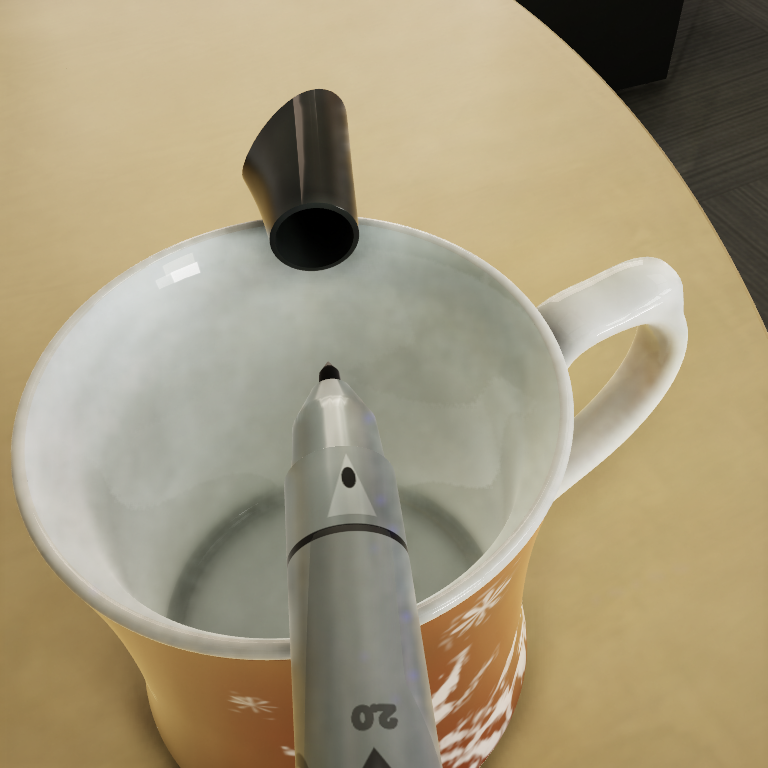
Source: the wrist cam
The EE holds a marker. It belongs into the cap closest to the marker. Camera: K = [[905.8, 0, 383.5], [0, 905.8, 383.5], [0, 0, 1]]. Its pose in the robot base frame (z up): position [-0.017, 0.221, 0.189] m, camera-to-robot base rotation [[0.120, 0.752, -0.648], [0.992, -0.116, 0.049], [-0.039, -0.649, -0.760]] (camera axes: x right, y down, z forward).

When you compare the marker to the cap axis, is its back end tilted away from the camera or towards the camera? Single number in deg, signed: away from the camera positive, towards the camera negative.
-5
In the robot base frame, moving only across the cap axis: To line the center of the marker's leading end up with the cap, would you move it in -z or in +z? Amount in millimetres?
3.4 mm -z
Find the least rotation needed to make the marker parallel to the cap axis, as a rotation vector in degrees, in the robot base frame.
[0, 5, 0]
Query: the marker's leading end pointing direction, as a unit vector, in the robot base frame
[-1.00, 0.00, -0.08]
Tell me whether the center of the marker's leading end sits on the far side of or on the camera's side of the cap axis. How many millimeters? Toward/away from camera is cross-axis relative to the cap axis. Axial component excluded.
3.4 mm to the camera's side
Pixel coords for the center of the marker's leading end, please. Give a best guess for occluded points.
x=327, y=361
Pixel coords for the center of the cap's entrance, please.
x=314, y=238
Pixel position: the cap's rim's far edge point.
x=317, y=267
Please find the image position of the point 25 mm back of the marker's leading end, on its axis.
x=340, y=488
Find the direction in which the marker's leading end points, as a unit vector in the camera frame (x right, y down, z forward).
[-0.11, -0.70, 0.71]
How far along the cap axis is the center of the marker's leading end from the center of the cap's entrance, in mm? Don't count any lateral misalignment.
32.6 mm
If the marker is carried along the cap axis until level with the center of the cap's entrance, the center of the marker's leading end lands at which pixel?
x=313, y=223
